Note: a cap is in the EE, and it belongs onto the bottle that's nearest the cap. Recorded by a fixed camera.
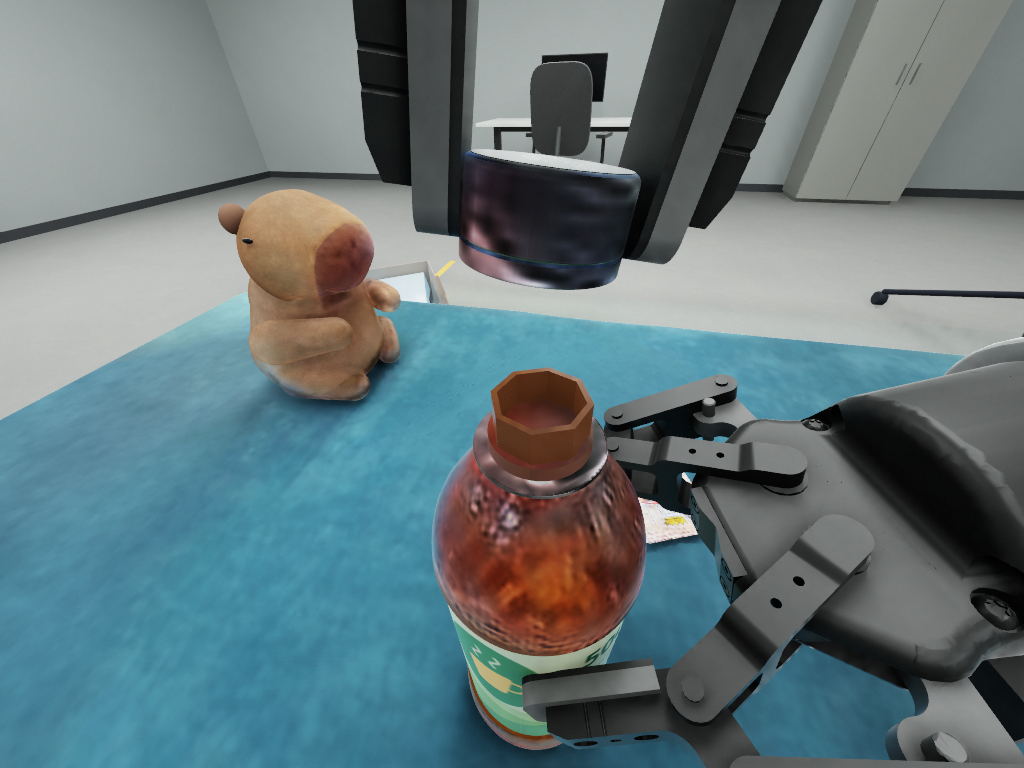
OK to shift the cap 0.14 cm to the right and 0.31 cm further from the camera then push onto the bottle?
No. That move goes the wrong way. Swing the cap's tail end 7 deg to the left and 4 deg nearer to the camera, pivoting on its leading end. Shift the cap 0.14 cm to the right and 0.31 cm nearer to the camera. Then push it straight on.
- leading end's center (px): (538, 260)
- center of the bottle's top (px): (540, 396)
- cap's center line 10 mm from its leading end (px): (547, 200)
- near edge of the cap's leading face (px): (537, 288)
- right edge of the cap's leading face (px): (616, 271)
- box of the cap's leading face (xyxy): [458, 238, 616, 290]
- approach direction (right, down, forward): [0.02, 0.78, 0.62]
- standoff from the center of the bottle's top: 2.96 cm
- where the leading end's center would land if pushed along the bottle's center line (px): (534, 387)
